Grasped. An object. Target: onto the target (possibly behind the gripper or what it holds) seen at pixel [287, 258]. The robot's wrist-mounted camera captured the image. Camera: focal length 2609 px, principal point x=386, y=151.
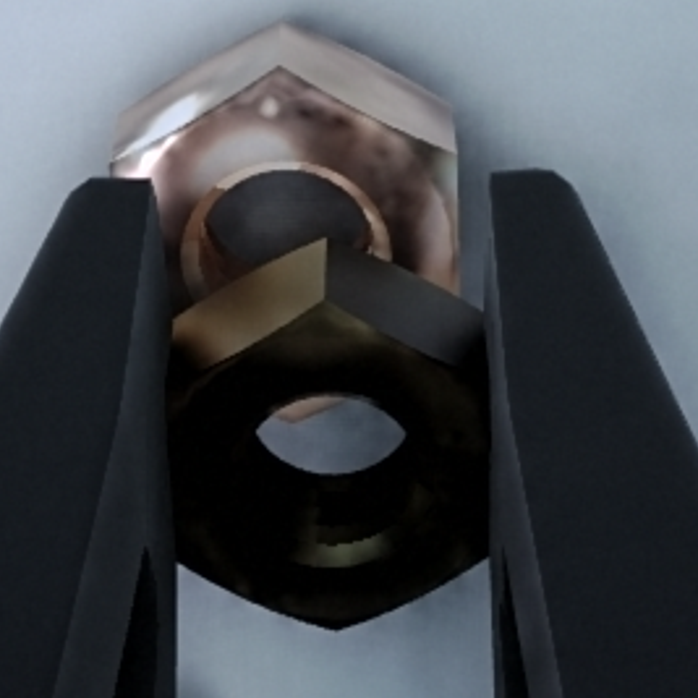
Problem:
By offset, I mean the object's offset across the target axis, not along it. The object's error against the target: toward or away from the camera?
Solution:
Away

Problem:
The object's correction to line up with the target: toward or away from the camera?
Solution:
Toward

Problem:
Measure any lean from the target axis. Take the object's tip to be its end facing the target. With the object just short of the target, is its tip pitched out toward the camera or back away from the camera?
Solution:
Out toward the camera

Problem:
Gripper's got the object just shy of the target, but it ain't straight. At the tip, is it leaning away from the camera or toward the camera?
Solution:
Toward

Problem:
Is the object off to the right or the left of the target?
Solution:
It's off to the right.

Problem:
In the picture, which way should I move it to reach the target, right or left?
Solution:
left
